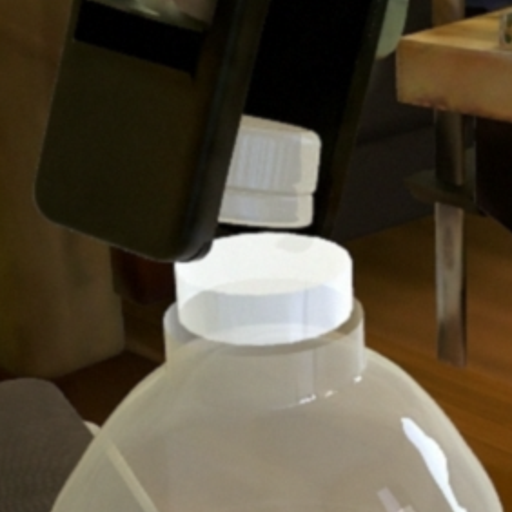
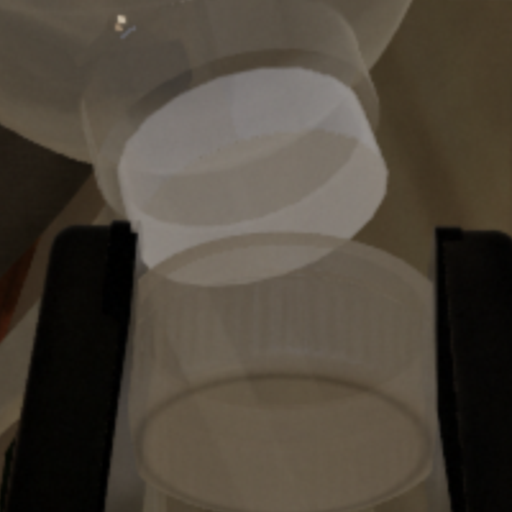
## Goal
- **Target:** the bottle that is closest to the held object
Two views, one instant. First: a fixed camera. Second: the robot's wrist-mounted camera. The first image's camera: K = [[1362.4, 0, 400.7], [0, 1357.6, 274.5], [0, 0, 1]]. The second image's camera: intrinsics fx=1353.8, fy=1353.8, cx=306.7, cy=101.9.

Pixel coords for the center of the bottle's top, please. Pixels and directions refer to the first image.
(263, 261)

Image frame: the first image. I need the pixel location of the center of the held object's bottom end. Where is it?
(200, 205)

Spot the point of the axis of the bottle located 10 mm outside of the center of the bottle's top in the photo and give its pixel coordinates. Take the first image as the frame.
(259, 184)

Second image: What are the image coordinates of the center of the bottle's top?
(263, 213)

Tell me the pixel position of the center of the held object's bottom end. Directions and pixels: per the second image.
(284, 328)

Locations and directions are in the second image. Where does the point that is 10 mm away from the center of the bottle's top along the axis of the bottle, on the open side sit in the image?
(296, 316)

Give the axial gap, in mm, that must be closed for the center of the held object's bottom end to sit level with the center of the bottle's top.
6 mm

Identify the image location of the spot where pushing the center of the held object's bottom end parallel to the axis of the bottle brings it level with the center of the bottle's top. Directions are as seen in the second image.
(265, 267)

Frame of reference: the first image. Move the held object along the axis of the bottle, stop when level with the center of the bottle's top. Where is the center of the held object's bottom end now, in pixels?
(203, 251)

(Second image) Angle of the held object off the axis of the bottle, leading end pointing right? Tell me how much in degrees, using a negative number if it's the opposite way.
15

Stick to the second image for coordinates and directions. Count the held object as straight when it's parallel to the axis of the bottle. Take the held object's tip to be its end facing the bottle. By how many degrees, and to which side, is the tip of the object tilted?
15° to the right

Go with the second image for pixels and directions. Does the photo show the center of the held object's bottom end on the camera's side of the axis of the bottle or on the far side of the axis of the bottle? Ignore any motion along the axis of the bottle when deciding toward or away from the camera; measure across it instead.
far side

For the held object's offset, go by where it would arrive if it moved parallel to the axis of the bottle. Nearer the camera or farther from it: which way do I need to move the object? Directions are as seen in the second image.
Nearer the camera.

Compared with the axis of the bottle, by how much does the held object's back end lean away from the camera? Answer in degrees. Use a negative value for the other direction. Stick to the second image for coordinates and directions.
-7
